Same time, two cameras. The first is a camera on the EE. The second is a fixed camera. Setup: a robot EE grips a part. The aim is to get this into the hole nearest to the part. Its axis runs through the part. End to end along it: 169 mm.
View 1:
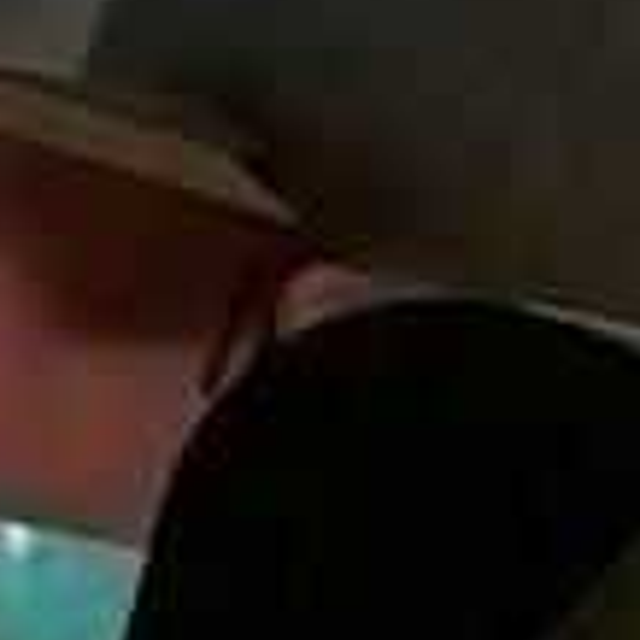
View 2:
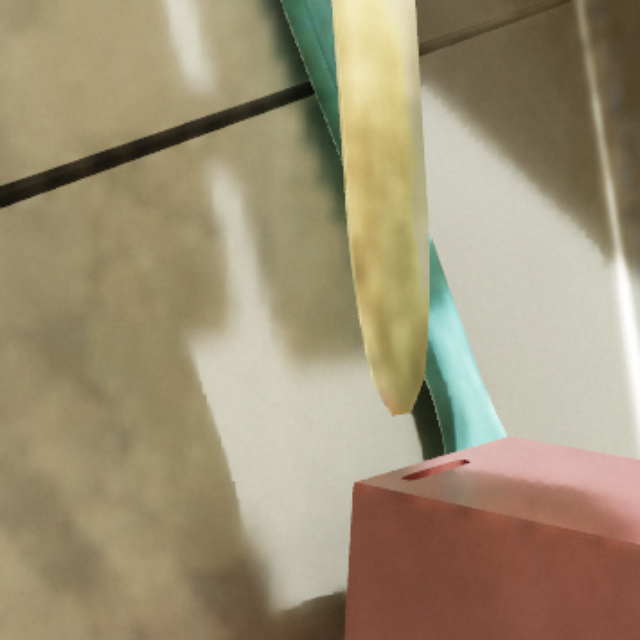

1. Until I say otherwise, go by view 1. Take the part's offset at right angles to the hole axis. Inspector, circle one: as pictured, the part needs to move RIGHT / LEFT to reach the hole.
Left
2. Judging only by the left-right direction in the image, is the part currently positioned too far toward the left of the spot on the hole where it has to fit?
No
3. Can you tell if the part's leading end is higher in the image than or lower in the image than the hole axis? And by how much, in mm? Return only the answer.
6.0 mm higher
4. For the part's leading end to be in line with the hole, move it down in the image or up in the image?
Down
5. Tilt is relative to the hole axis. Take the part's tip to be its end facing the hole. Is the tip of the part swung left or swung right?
It's swung left.
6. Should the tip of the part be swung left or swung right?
It should be swung right.
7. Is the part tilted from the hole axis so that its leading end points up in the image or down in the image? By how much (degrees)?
7° up
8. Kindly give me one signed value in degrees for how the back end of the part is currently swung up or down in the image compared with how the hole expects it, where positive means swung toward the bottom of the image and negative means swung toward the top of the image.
+7°
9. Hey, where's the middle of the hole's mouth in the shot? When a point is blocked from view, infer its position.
x=229, y=332
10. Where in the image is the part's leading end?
x=286, y=297
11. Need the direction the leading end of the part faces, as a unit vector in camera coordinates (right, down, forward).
[-0.60, -0.42, 0.68]
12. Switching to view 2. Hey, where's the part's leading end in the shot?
x=401, y=414
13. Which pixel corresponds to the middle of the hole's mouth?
x=436, y=469
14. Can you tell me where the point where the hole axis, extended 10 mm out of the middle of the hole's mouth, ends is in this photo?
x=441, y=394
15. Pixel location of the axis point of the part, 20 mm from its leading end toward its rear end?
x=392, y=254
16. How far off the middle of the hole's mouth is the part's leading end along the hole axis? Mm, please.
8.1 mm
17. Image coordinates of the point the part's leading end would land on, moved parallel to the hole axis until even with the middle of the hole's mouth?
x=397, y=477
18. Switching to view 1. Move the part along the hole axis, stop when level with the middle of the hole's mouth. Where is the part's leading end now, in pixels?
x=264, y=273
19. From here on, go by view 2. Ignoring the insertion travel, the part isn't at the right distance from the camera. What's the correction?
Move it farther from the camera.
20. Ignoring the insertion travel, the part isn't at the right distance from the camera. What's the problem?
It's too close to the camera.
